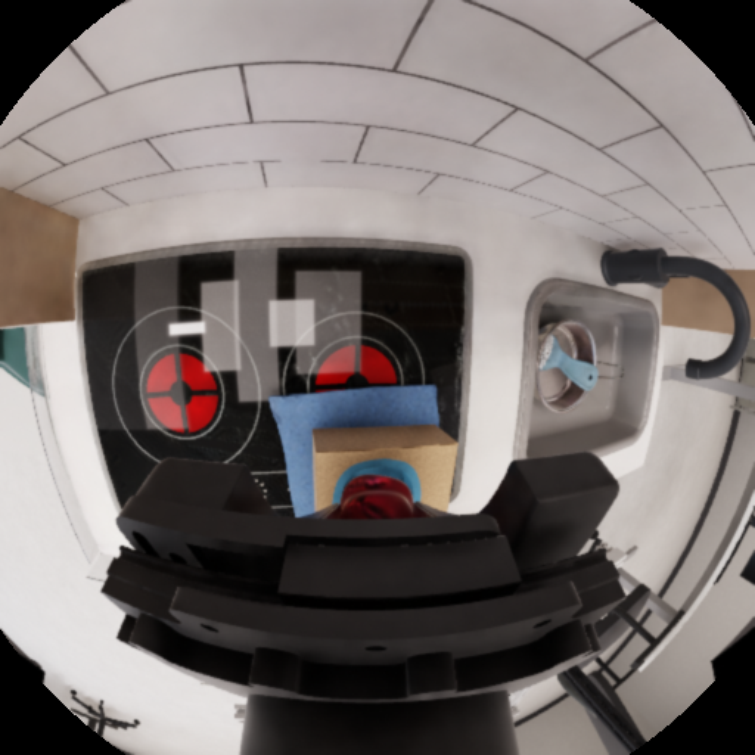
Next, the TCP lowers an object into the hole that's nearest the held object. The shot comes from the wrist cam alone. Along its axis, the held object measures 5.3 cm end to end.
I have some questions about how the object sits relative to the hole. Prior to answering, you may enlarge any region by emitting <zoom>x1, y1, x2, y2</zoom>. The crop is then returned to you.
<zoom>280, 390, 460, 570</zoom>
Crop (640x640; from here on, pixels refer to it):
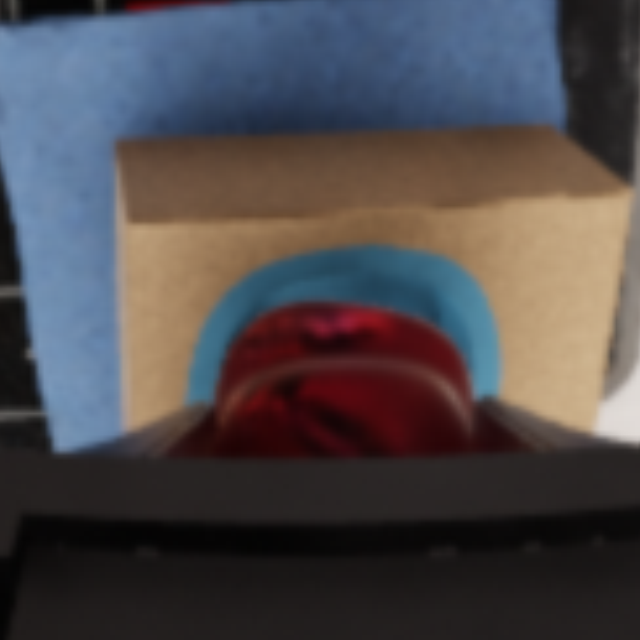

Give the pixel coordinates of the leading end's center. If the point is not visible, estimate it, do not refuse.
(340, 391)

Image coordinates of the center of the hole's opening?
(346, 387)

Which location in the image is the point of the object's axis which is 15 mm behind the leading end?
(340, 454)

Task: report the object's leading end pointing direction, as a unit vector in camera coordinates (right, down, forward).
[-0.01, -0.29, 0.96]

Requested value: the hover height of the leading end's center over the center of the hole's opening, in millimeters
5.6 mm

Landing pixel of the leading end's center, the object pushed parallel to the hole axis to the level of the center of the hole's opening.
(332, 373)

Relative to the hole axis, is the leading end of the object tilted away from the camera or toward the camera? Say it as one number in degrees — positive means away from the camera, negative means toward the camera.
-0.9

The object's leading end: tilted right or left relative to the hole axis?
right

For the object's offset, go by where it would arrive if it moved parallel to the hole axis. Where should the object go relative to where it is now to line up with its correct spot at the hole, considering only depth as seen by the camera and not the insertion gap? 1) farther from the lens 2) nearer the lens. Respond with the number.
1

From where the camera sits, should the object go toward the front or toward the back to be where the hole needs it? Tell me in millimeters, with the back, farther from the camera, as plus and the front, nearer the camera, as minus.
+3.7 mm
